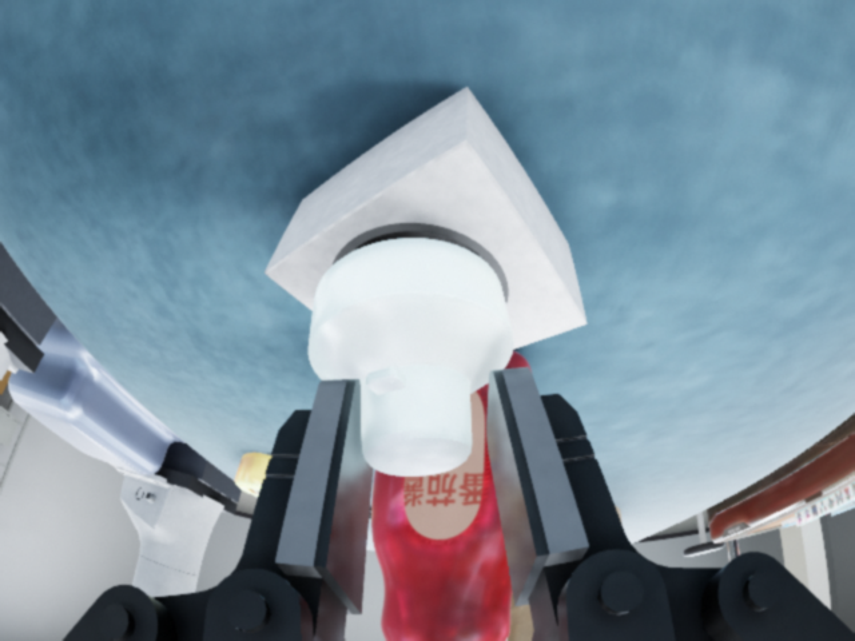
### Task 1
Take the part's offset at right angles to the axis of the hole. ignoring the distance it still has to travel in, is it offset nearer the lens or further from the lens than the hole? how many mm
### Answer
nearer the lens, 11.9 mm
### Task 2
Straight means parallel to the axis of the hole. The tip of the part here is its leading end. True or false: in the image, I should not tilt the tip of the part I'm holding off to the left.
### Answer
True
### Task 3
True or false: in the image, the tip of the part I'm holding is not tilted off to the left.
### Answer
False
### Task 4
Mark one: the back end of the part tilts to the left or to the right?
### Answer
right
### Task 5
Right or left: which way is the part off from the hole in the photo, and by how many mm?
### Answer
Left, 1.8 mm
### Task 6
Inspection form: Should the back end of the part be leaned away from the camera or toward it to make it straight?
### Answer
The back end should be leaned 2° toward the camera.
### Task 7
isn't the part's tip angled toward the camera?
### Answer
yes
